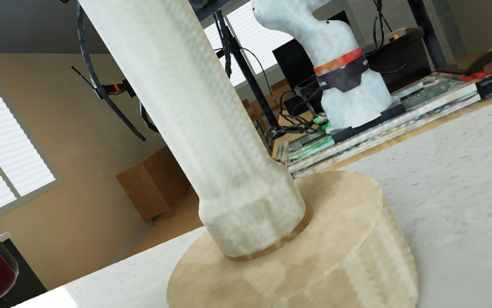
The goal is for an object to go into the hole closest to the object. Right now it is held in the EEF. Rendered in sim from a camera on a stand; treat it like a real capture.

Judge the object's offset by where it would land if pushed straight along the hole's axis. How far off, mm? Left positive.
1.3 mm

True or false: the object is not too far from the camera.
True

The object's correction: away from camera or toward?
Away from the camera.
